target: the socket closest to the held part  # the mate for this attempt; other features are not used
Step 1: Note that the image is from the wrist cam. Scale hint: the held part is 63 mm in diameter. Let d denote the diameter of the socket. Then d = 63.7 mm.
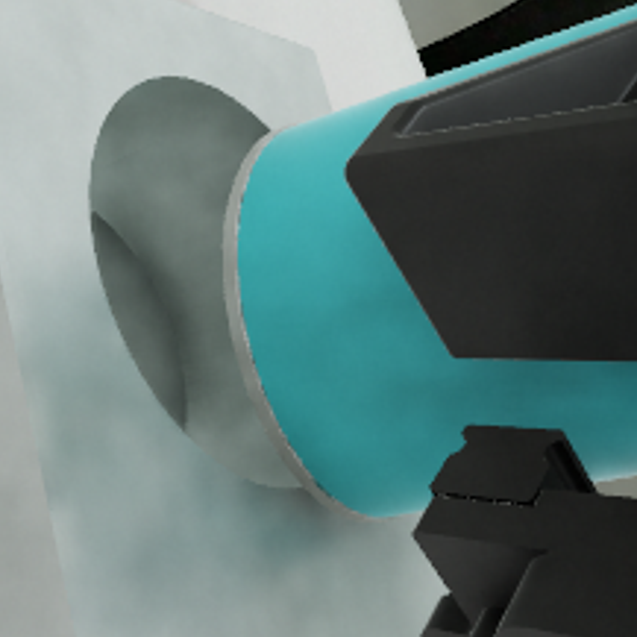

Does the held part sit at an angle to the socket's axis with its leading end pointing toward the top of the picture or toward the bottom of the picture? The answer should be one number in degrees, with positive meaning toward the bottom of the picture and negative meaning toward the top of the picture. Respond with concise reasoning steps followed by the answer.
Leading end at [344, 316]
10 mm back along its center line: [398, 302]
If it were straight, that would be at [396, 295]
The difference has a component of 7.0 px toward the bottom of the picture
At about 6.51 px/mm, that's 7.0 / 6.51 = 1.1 mm
Its back end leans asin(1.1 / 10) = 6° that way, so its leading end points toward the top of the picture
Answer: -6
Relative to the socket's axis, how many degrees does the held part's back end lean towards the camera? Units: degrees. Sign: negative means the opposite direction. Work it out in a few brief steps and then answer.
If it were straight, the held part would be seen about 61° from end-on
It's seen about 60° from end-on
Its back end leans 61 - 60 = 1° nearer to the camera, so its leading end points further from the camera
Answer: +1
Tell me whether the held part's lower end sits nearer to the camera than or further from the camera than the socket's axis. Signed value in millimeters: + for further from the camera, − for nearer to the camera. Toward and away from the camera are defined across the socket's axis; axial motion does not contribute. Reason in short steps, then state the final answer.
Leading end at [344, 316], socket at [245, 272]
Gap along the axis ≈ 3.8 mm
Pushed straight in, it lands at [325, 324]
Its miss has a component of 53.7 px further from the camera
Scale that way ≈ 3.38 px/mm
Offset = 53.7 / 3.38 = 15.9 mm
Answer: +15.9
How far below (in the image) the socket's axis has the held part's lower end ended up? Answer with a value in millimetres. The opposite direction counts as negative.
+12.0
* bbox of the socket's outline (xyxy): [88, 75, 367, 488]
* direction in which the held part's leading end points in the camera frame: [-0.85, 0.28, 0.45]
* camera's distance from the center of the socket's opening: 17.7 cm
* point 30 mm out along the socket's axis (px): [415, 198]
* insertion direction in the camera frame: [-0.82, 0.38, 0.42]
